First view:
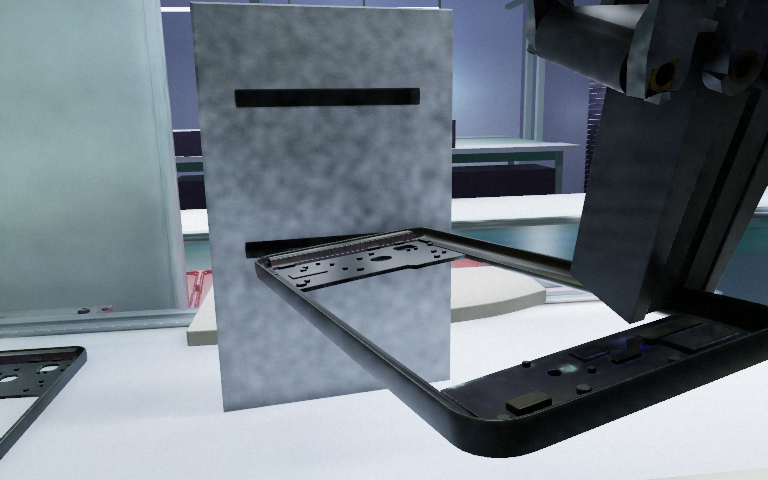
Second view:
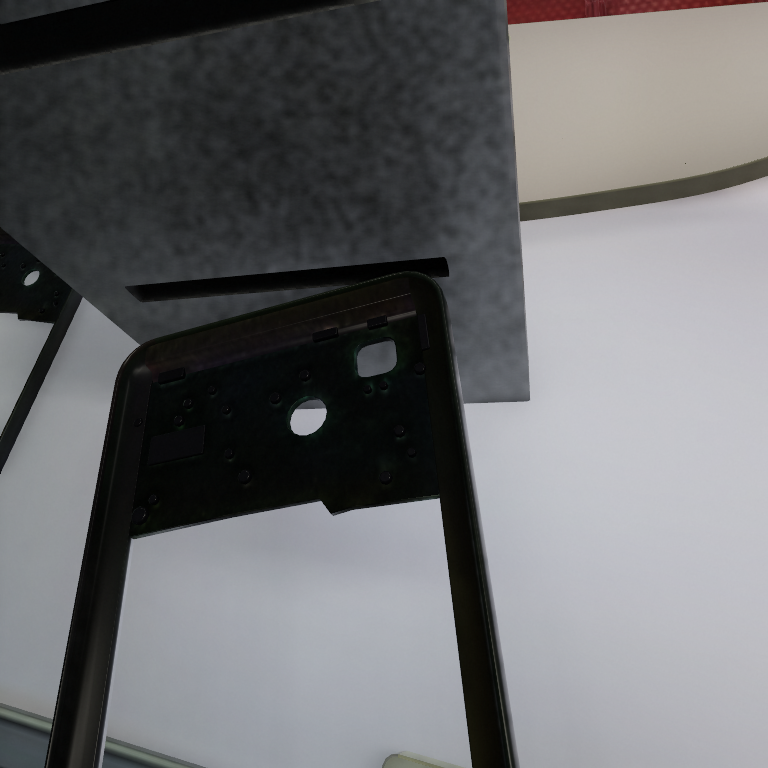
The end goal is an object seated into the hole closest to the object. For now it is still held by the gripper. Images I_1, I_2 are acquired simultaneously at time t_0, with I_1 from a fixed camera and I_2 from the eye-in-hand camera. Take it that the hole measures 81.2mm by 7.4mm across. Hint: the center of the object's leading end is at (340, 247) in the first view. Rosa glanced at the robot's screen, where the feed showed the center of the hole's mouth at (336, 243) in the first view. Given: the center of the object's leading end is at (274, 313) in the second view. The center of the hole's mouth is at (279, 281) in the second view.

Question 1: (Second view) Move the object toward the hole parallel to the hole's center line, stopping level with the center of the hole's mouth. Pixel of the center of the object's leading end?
(280, 281)

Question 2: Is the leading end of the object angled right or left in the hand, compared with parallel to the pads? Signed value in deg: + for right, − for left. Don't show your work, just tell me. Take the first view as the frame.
0

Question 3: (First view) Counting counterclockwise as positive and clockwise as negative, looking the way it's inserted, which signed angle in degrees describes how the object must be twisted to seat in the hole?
-5°

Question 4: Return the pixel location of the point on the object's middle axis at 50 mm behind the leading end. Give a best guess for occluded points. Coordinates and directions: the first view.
(387, 267)

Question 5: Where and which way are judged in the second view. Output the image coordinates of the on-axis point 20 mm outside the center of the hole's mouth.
(267, 355)

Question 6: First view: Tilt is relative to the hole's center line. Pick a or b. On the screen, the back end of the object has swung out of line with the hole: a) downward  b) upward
b

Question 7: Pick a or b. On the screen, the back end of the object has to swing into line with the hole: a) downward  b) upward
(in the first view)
a

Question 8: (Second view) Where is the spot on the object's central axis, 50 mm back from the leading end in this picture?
(269, 521)

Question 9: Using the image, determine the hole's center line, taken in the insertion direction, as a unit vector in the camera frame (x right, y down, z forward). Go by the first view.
[-0.27, -0.20, 0.94]

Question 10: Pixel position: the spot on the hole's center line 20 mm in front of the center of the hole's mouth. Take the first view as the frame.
(345, 253)

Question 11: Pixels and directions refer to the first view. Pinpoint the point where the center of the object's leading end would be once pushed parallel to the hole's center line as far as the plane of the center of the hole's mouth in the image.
(336, 243)

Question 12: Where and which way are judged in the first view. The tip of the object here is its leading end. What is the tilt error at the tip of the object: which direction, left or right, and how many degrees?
Left, 9°

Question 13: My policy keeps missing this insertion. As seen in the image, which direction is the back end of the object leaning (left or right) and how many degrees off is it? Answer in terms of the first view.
Right, 9 degrees
